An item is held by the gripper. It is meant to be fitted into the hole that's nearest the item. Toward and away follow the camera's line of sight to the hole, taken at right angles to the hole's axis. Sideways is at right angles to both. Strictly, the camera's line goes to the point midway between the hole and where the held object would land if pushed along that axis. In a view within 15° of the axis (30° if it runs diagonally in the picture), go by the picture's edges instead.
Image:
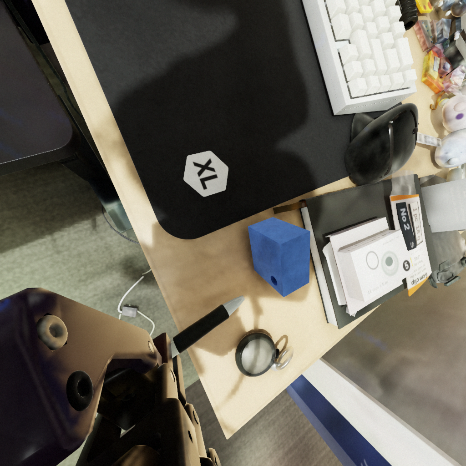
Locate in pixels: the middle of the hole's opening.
(273, 280)

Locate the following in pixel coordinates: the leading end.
(243, 297)

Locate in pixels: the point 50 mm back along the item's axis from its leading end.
(184, 340)

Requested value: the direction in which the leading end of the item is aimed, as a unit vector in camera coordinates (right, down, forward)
[0.82, -0.43, 0.39]

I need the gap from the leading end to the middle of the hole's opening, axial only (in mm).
29.2 mm

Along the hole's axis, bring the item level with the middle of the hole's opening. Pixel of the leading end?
(273, 281)

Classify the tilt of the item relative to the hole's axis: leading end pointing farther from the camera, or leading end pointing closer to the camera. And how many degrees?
farther, 1°

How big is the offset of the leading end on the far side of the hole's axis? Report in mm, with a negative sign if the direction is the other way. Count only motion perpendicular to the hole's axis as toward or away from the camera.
1.5

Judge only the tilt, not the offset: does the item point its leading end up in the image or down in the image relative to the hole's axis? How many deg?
up, 7°

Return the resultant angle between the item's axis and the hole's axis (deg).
7°
